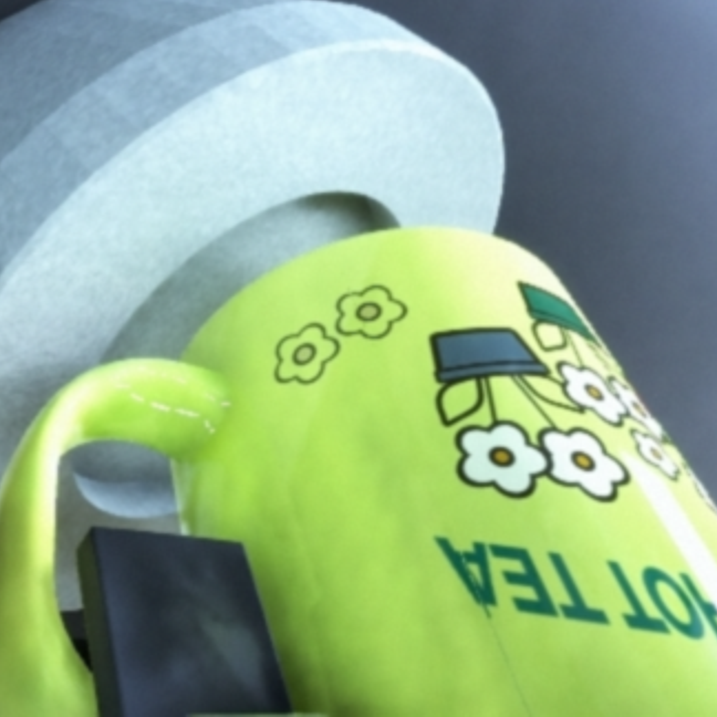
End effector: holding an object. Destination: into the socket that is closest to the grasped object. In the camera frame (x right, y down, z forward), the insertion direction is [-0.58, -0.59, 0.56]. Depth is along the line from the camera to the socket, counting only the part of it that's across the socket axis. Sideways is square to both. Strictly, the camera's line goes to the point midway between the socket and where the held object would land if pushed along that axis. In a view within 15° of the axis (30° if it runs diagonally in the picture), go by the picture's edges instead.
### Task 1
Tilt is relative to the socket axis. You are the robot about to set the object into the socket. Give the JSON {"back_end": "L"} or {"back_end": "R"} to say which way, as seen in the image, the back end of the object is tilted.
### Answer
{"back_end": "L"}

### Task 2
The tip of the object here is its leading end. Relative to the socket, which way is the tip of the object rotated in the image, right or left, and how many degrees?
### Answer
Right, 20 degrees

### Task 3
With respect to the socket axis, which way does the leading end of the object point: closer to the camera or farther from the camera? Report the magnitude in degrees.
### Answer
Farther, 16 deg

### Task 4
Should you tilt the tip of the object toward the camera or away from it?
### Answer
toward
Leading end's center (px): (369, 386)
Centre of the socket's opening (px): (252, 367)
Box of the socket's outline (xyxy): [71, 191, 406, 517]
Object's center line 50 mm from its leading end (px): (460, 614)
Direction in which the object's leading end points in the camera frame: [-0.18, -0.67, 0.72]
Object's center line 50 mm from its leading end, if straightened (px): (564, 575)
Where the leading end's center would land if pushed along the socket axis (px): (302, 322)
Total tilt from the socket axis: 25 deg
